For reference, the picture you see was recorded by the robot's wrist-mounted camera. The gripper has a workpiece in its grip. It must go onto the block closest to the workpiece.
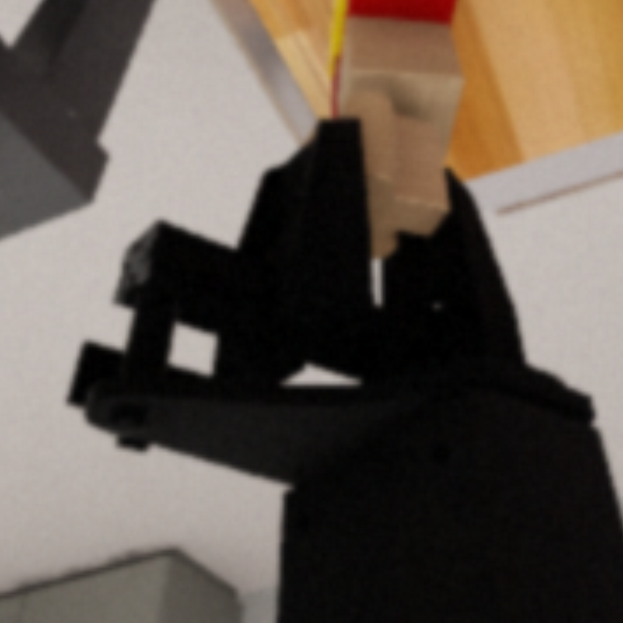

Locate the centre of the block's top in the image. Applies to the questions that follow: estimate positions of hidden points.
[400, 121]

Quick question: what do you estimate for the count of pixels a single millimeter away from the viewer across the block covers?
3.0

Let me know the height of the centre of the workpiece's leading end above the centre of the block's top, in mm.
7.9

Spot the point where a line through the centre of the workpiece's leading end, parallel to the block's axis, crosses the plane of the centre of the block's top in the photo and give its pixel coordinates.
[368, 116]

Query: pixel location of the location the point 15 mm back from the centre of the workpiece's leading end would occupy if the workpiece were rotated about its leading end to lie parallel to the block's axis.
[372, 177]

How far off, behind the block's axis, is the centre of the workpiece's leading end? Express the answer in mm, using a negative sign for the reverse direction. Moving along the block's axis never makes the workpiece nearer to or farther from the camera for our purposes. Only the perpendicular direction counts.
-2.8

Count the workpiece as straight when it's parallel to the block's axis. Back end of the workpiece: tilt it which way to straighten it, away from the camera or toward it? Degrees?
Toward the camera, 8°

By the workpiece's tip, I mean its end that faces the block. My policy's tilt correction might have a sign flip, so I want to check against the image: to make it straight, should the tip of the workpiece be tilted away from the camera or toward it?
The tip should be tilted away from the camera.

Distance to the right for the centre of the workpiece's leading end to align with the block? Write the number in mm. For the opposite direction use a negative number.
+8.0

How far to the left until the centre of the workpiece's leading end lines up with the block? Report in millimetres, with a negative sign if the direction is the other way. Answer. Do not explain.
-8.0
